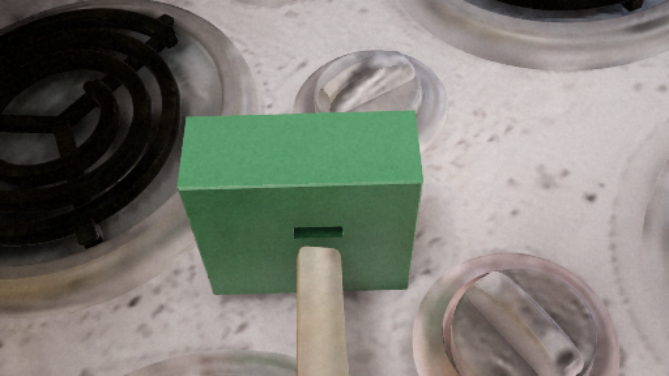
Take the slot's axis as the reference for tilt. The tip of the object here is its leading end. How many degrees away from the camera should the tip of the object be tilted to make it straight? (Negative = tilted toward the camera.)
4.3°
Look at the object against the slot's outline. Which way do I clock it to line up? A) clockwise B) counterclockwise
B
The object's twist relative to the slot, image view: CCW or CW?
CW
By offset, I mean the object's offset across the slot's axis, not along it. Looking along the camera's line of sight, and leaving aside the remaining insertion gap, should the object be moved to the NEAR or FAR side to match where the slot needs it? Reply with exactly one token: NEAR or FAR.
FAR
